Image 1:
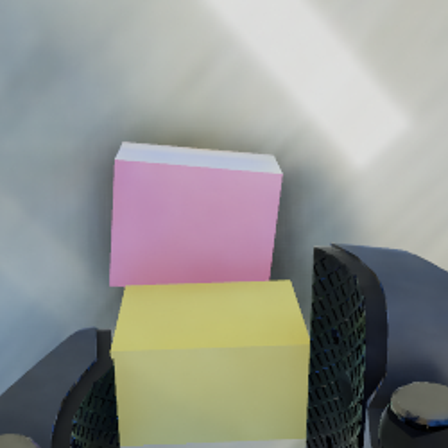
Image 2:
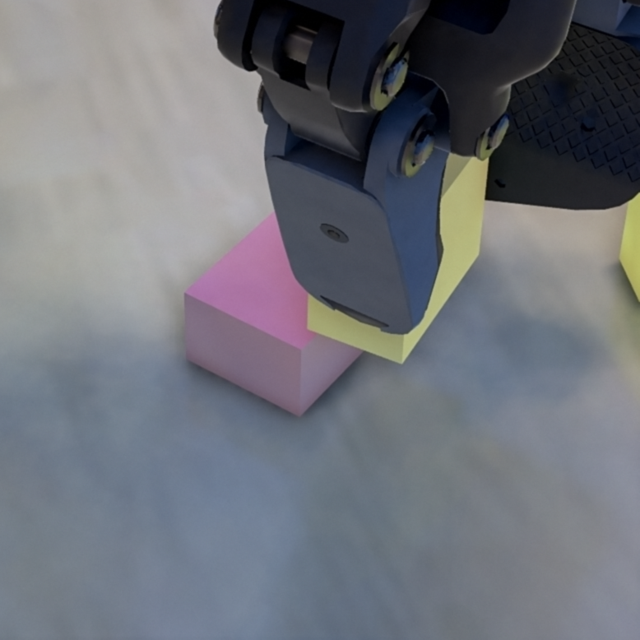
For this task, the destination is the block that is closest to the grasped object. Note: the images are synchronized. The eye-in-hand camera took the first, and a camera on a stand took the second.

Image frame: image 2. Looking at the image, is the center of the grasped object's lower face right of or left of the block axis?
Right
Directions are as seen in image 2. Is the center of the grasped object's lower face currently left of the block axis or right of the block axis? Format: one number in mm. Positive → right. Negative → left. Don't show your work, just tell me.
+17.1
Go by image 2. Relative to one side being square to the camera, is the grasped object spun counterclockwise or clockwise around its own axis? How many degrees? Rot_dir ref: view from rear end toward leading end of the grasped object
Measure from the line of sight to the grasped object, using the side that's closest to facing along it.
Clockwise, 23°
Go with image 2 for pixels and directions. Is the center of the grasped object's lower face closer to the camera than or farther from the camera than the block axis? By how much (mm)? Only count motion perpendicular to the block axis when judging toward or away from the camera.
Closer, 5.5 mm
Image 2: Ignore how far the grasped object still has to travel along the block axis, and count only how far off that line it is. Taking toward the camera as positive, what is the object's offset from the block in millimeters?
5.5 mm
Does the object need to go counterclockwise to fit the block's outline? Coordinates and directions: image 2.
No
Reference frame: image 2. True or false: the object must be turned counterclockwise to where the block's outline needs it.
False
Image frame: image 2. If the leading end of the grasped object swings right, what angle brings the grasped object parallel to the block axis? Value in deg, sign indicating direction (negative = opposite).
0
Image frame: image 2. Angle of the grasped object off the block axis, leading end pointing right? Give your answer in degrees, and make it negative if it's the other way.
0
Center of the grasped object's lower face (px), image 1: (209, 324)
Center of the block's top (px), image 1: (193, 231)
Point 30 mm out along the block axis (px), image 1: (193, 296)
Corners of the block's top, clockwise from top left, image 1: (114, 158), (283, 173), (267, 298), (108, 286)
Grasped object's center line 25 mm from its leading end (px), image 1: (212, 393)
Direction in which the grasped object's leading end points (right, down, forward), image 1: [-0.03, -0.36, 0.93]
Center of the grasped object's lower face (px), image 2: (394, 291)
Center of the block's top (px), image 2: (292, 272)
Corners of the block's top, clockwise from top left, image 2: (183, 292), (284, 201), (399, 252), (301, 350)
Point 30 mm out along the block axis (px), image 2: (294, 131)
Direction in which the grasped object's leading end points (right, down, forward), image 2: [0.05, 0.76, 0.65]
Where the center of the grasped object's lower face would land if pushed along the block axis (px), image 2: (394, 298)
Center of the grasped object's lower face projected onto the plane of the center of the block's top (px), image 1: (209, 320)
